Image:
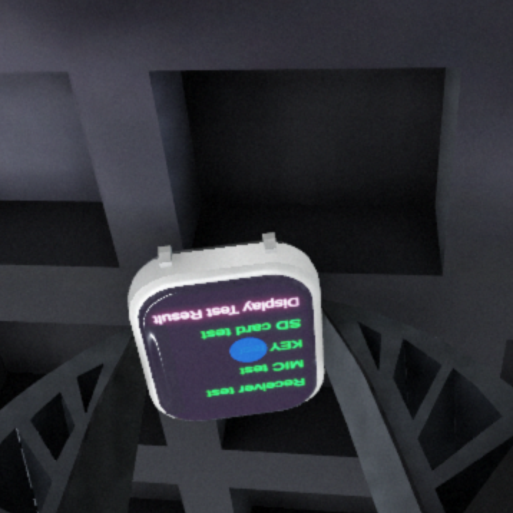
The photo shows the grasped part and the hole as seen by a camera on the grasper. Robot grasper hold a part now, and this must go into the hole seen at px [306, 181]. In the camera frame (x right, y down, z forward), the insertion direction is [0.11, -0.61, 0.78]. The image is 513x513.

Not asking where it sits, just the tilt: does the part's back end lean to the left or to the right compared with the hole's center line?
Right

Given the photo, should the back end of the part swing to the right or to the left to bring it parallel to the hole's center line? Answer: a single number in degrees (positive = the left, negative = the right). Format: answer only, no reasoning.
12

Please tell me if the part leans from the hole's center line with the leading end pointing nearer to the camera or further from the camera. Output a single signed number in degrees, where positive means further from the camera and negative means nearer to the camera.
3

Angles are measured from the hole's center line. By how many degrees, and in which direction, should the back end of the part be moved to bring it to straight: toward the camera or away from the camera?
3°, away from the camera

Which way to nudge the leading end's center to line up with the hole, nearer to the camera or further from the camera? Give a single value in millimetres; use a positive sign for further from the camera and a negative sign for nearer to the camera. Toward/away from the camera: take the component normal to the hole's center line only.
-27.9

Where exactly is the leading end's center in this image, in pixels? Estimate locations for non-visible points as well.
(228, 310)

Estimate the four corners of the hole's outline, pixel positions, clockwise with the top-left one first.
(146, 69), (463, 66), (443, 276), (185, 269)

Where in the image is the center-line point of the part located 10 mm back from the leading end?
(231, 349)

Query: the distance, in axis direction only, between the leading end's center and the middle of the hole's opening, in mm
12.3 mm

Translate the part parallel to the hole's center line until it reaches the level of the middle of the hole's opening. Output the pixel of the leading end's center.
(235, 267)

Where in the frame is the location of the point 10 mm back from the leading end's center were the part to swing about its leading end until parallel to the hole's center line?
(221, 350)

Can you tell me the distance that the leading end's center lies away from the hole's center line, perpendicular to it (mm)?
30.5 mm
